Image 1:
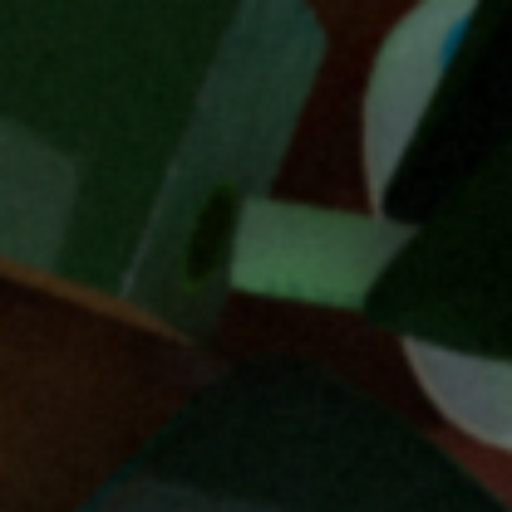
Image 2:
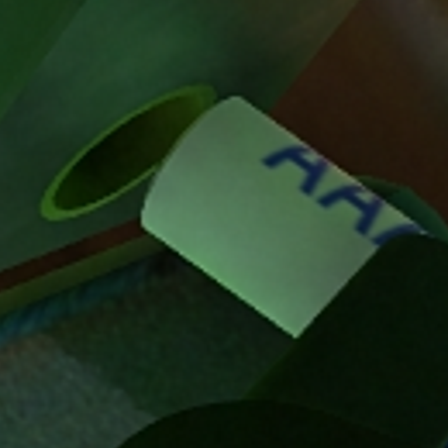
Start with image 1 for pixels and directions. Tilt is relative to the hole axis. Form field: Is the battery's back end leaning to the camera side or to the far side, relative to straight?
The back end leans 13° to the far side.

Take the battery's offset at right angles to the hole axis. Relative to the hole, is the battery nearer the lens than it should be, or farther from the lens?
Farther

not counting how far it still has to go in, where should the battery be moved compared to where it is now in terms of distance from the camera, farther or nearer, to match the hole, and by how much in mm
nearer, 3.2 mm

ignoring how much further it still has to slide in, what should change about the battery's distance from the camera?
make it closer

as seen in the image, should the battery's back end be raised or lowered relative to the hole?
it should be lowered.

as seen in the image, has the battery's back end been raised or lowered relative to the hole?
it's been raised.

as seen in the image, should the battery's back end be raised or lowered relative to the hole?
it should be lowered.
